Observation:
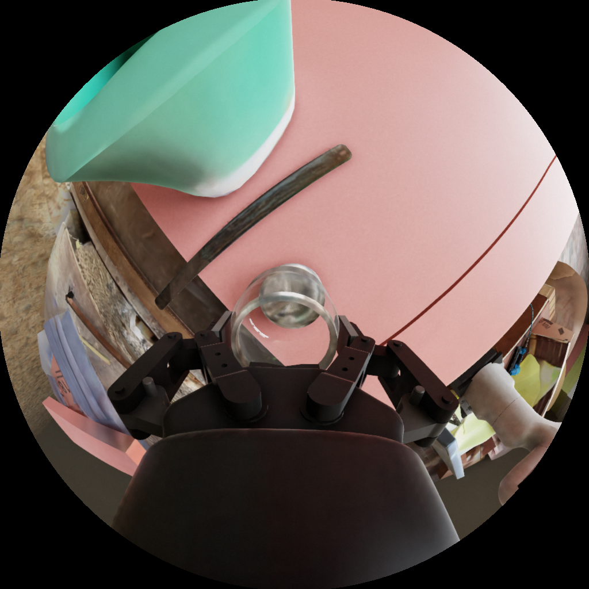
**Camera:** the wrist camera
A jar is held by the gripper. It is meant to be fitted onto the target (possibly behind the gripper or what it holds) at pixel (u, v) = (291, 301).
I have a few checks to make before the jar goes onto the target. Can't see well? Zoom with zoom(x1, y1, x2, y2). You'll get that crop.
zoom(240, 230, 380, 370)
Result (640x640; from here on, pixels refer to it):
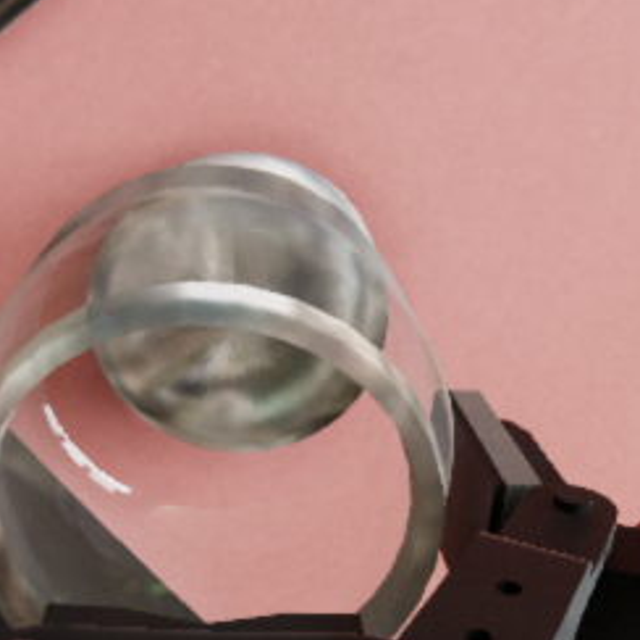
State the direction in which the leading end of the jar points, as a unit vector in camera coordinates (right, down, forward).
[-0.01, -0.31, 0.95]
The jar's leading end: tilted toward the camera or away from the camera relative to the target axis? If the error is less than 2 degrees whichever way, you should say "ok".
ok
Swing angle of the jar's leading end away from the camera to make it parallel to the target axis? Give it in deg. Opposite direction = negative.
-1
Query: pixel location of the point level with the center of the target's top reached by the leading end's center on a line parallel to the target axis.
[222, 305]
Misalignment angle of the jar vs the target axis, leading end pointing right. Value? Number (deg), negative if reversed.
-4
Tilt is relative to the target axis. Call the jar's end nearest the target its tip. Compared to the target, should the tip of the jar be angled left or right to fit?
Right.
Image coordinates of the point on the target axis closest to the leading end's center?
[223, 379]
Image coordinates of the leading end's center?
[211, 356]
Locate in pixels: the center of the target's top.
[233, 325]
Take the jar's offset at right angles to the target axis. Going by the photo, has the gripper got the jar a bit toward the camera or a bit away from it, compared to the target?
A bit toward the camera, 4.1 mm.
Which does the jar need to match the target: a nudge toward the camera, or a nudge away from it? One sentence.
It needs a nudge away from the camera.
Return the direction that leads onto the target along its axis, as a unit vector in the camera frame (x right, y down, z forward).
[0.05, -0.32, 0.95]
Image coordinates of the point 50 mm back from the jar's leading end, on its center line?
[202, 486]
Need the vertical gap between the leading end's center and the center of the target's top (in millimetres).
29.5 mm
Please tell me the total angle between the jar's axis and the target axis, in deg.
4 degrees
